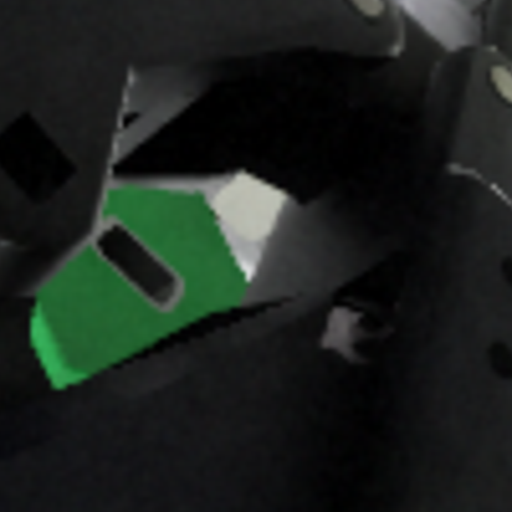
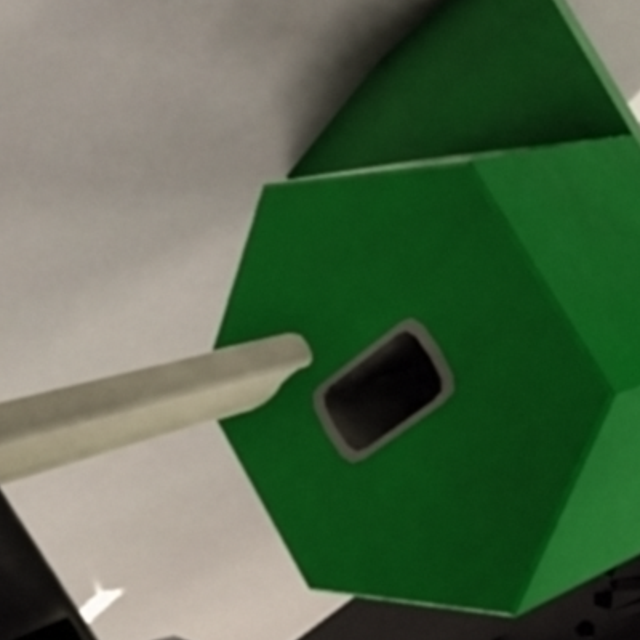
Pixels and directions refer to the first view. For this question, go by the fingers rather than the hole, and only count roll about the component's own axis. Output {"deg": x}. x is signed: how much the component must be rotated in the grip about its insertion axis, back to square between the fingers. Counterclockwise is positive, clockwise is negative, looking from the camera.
{"deg": 5.4}

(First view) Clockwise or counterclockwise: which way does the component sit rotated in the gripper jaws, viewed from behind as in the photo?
Clockwise

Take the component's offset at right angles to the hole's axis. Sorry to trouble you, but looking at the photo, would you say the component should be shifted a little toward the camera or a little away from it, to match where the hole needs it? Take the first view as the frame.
toward

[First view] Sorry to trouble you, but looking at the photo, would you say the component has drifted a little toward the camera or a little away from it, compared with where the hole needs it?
away

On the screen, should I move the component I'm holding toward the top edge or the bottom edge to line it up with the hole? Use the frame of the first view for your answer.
top

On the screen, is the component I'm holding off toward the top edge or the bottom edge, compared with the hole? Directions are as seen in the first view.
bottom

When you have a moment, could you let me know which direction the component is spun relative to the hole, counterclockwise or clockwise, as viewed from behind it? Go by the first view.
Counterclockwise
